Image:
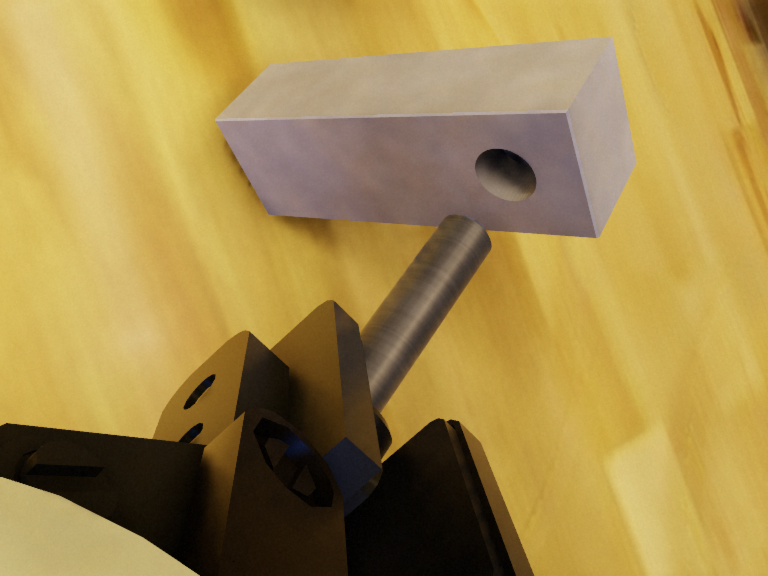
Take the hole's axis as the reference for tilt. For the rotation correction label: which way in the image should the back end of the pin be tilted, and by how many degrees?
Right, 2°
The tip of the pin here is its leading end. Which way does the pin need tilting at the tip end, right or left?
Left
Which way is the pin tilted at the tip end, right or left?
Right
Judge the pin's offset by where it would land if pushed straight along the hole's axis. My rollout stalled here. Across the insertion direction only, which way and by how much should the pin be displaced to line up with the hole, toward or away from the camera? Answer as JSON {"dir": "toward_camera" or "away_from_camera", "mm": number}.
{"dir": "away_from_camera", "mm": 3.6}
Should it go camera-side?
No.
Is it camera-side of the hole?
Yes.
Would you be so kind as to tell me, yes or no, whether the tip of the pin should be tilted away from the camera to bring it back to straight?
Yes
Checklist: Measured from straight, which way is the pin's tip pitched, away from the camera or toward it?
The tip is pitched 5° toward the camera.
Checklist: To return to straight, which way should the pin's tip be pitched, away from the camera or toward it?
The tip should be pitched 5° away from the camera.
